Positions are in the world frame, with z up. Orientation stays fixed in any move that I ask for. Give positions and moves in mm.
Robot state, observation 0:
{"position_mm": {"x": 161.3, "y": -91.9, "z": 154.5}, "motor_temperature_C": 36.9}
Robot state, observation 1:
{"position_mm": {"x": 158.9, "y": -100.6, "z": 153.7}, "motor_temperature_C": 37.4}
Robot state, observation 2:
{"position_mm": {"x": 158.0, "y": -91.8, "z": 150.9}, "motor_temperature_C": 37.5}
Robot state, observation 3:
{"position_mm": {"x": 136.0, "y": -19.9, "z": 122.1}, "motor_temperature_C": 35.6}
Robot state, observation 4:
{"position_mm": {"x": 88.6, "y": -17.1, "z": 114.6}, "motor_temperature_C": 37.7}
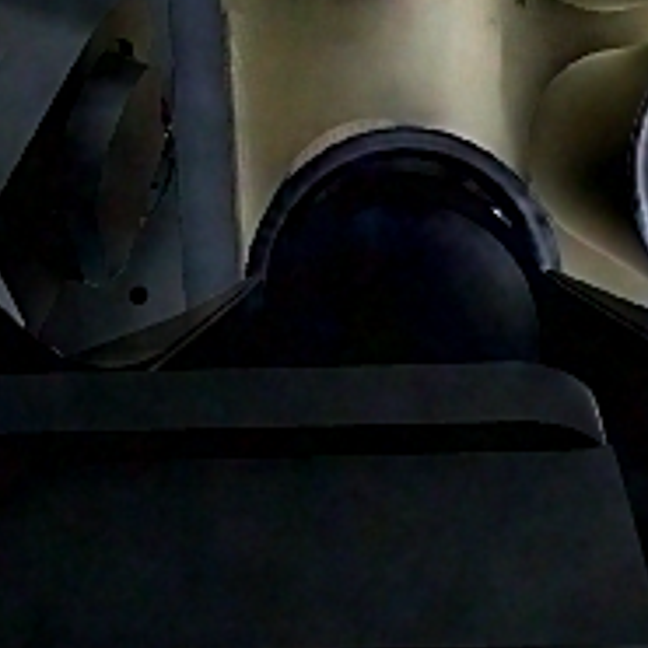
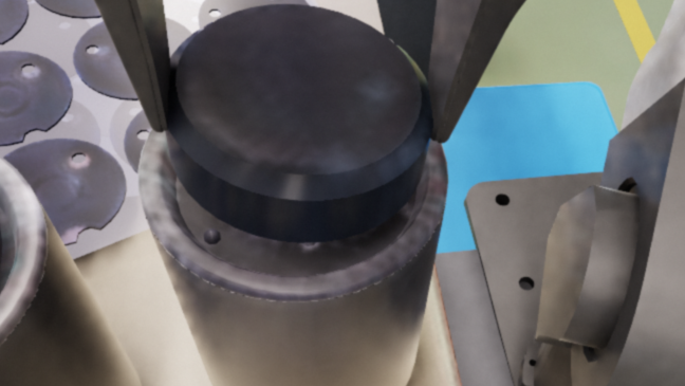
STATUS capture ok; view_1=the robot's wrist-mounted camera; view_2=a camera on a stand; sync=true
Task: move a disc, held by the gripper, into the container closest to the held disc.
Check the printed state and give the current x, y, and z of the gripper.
{"x": 88.6, "y": -17.1, "z": 114.6}

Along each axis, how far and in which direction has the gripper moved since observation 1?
{"x": -70.3, "y": 83.5, "z": -39.1}

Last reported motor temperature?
37.7 C
